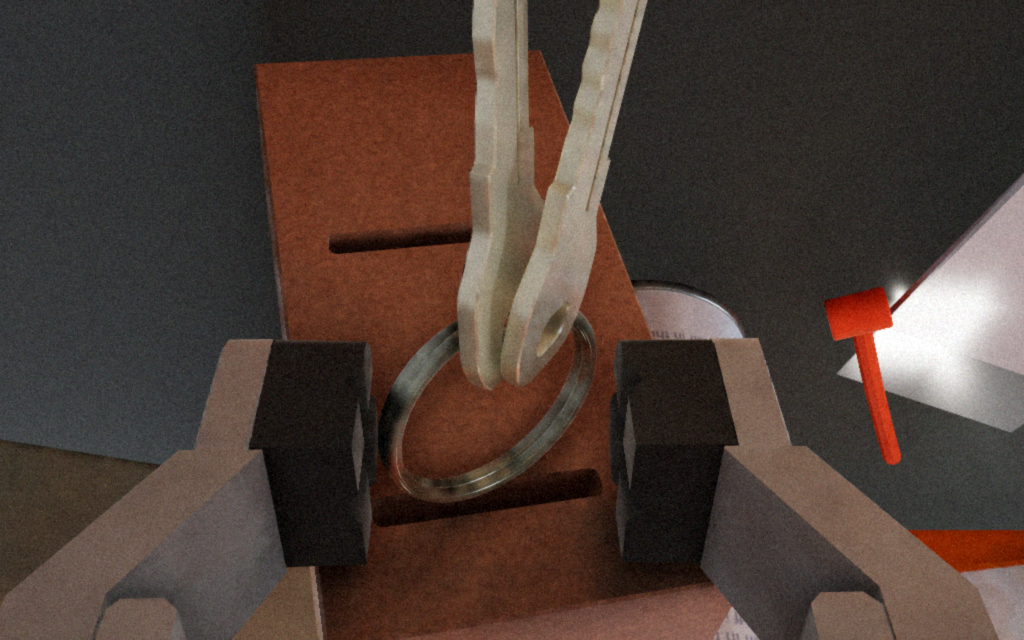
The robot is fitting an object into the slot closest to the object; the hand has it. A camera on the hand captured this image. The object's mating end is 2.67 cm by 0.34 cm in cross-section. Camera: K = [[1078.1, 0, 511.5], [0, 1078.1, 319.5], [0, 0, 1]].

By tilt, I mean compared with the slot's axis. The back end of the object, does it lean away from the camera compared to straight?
Yes
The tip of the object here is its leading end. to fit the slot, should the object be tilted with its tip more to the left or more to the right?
left
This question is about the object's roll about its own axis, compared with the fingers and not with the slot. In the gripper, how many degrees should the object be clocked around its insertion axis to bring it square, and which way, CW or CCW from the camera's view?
33° CW
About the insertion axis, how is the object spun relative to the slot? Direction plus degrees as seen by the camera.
CCW 21°
